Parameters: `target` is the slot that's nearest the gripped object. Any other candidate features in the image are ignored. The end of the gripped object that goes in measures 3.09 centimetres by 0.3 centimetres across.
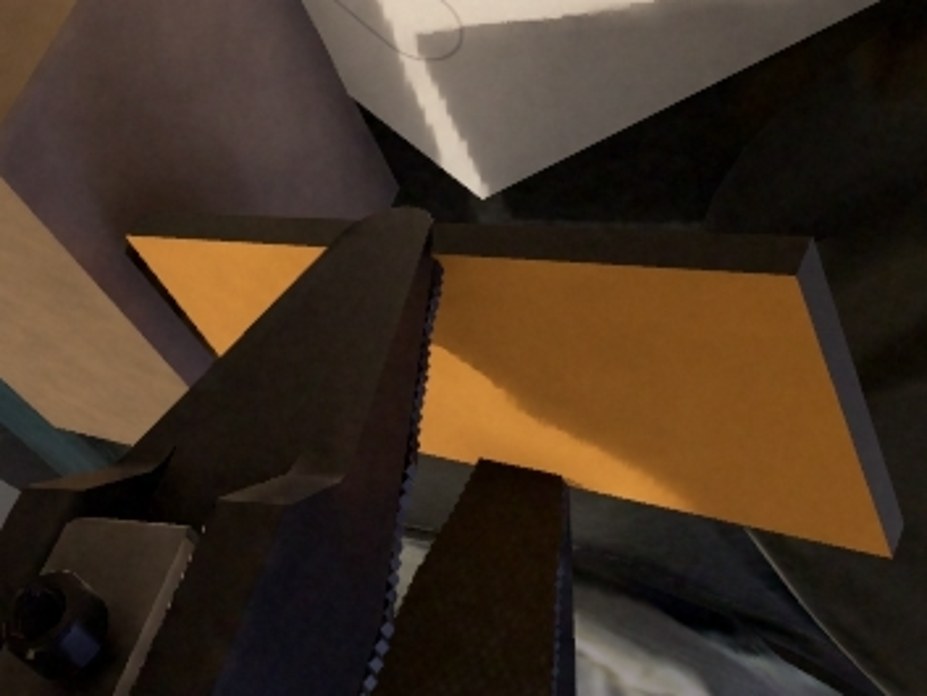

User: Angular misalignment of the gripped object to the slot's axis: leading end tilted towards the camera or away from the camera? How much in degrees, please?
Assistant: 8° away

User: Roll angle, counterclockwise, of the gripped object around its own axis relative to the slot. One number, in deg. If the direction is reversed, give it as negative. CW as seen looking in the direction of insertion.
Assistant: -4

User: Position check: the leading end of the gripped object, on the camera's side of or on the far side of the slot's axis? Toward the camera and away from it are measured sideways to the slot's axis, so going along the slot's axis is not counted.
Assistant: Camera's side

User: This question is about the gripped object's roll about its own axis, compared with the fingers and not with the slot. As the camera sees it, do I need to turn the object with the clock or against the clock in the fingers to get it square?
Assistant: with

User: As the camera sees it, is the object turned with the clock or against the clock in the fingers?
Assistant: against
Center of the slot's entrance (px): (204,326)
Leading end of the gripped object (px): (204,321)
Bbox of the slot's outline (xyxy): [124, 223, 270, 413]
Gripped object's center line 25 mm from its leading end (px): (404,352)
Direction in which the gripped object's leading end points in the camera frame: [-0.69, -0.13, 0.71]
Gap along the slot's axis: 0.4 cm
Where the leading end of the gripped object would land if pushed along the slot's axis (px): (176,317)
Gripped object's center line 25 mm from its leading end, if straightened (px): (425,355)
